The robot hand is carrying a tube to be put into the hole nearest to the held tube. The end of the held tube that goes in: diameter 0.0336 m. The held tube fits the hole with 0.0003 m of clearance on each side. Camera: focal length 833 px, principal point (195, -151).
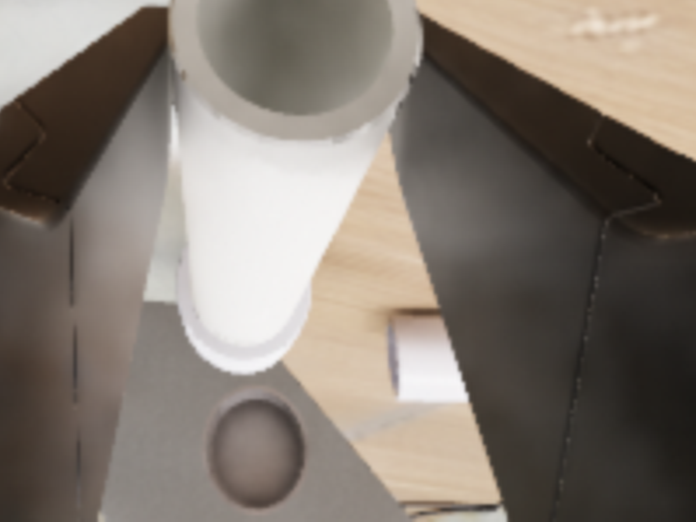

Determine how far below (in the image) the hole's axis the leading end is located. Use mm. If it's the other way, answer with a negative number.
-12
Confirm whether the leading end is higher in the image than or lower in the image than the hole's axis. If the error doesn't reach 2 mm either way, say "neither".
higher
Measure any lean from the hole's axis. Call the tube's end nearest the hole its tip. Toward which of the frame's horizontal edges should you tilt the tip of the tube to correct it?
Toward the bottom edge
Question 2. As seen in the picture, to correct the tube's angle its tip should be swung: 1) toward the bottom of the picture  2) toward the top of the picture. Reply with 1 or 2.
1
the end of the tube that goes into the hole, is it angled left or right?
left
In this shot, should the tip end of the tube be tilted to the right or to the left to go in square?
It should be tilted to the right.
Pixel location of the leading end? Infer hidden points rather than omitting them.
(241, 301)
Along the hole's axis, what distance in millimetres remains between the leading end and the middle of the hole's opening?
Hard to tell when looking along the axis: probably 92 to 129 mm. A side view would settle it.
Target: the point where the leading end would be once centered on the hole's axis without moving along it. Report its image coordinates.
(234, 351)
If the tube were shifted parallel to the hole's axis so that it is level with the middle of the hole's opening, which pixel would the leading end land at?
(259, 405)
